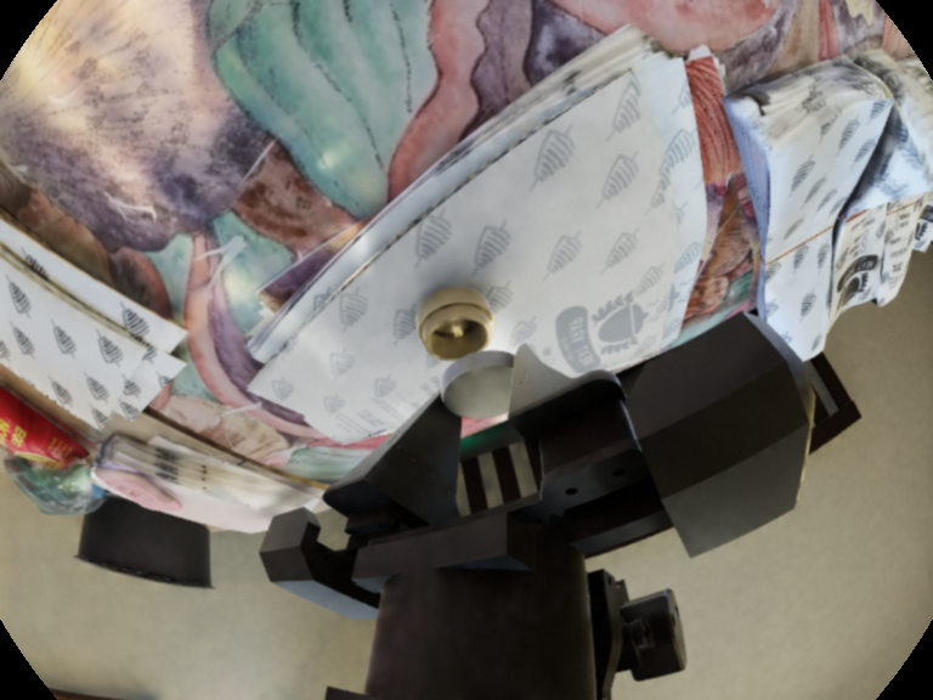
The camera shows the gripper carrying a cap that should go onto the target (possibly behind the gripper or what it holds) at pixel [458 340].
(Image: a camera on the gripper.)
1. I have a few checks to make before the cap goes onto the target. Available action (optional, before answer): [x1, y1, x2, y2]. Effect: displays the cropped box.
[400, 240, 580, 420]
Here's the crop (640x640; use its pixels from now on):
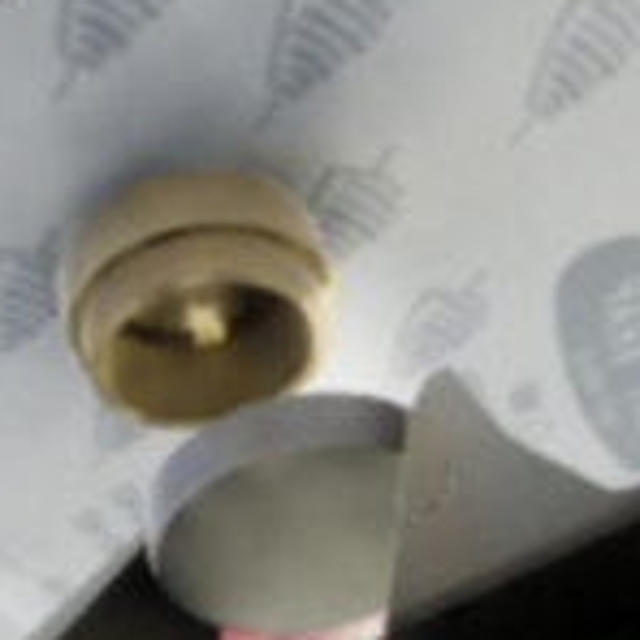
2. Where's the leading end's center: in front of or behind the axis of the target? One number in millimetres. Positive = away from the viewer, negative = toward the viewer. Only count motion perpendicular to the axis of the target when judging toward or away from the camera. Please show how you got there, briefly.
Leading end at x=302, y=497, target at x=209, y=356
Gap along the axis ≈ 26.5 mm
Pushed straight on, it lands at x=262, y=338
Its miss has a component of 5.6 px toward the viewer
Scale that way ≈ 4.57 px/mm
Offset = 5.6 / 4.57 = 1.2 mm
Answer: -1.2
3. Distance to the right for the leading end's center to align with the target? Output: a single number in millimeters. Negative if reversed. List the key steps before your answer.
Leading end at x=302, y=497, target at x=209, y=356
Gap along the axis ≈ 26.5 mm
Pushed straight on, it lands at x=262, y=338
Its miss has a component of 55.7 px to the right
Scale that way ≈ 7.29 px/mm
Offset = 55.7 / 7.29 = 7.6 mm
Answer: -7.6
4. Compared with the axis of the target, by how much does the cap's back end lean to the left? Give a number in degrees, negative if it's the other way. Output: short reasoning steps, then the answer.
Leading end at x=302, y=497
10 mm back along its center line: x=314, y=561
If it were straight, that would be at x=319, y=564
The difference has a component of 3.4 px to the left
At about 8.3 px/mm, that's 3.4 / 8.3 = 0.4 mm
Its back end leans asin(0.4 / 10) = 2° that way, so its leading end points to the right
Answer: 2
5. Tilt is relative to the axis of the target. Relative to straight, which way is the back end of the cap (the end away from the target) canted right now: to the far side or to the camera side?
Camera side
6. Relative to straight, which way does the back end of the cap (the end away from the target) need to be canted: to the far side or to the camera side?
Far side
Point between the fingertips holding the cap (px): x=321, y=459
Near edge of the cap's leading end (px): x=281, y=393
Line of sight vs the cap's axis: 52°
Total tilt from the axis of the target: 6°
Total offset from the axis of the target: 7.7 mm
